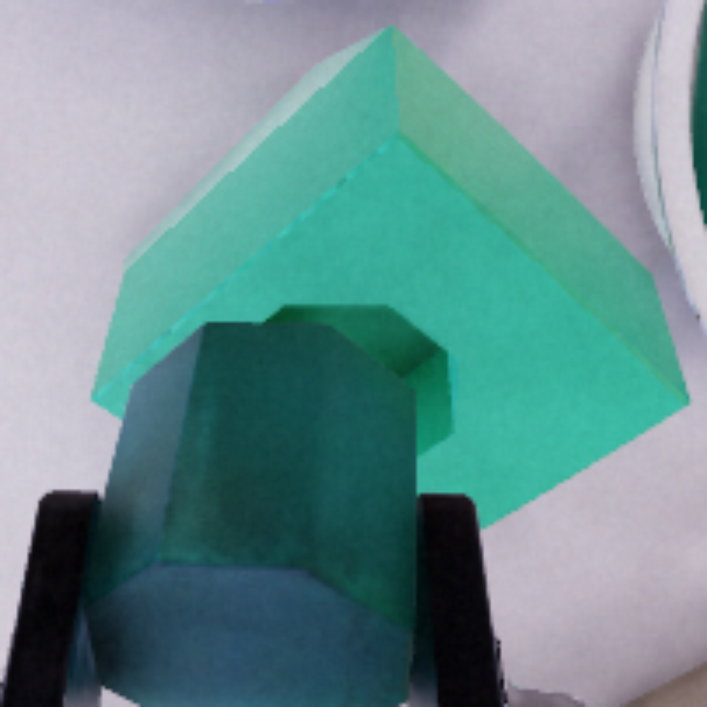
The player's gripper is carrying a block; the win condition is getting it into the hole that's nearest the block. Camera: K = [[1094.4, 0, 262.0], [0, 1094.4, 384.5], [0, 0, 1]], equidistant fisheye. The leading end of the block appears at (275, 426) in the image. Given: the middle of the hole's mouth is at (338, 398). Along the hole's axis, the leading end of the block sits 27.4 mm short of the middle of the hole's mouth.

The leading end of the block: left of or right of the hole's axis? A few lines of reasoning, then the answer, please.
Leading end at (275, 426), hole at (338, 398)
Gap along the axis ≈ 27.4 mm
Pushed straight in, it lands at (286, 303)
Its miss has a component of 57.3 px left
Scale that way ≈ 6.07 px/mm
Offset = 57.3 / 6.07 = 9.4 mm
=> left

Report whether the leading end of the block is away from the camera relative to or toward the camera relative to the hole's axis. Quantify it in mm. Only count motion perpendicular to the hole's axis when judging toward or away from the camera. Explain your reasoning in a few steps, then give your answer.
Leading end at (275, 426), hole at (338, 398)
Gap along the axis ≈ 27.4 mm
Pushed straight in, it lands at (286, 303)
Its miss has a component of 91.1 px toward the camera
Scale that way ≈ 4.55 px/mm
Offset = 91.1 / 4.55 = 20.0 mm
=> toward, 20.0 mm

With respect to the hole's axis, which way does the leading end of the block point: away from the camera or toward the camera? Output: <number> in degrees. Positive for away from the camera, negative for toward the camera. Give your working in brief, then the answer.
Leading end at (275, 426)
30 mm back along its center line: (253, 602)
If it were straight, that would be at (259, 600)
The difference has a component of 1.7 px away from the camera
At about 4.72 px/mm, that's 1.7 / 4.72 = 0.4 mm
Its tail end leans asin(0.4 / 30) = 1° that way, so its leading end points toward the camera
=> -1
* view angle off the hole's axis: 44°
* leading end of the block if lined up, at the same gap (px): (333, 521)
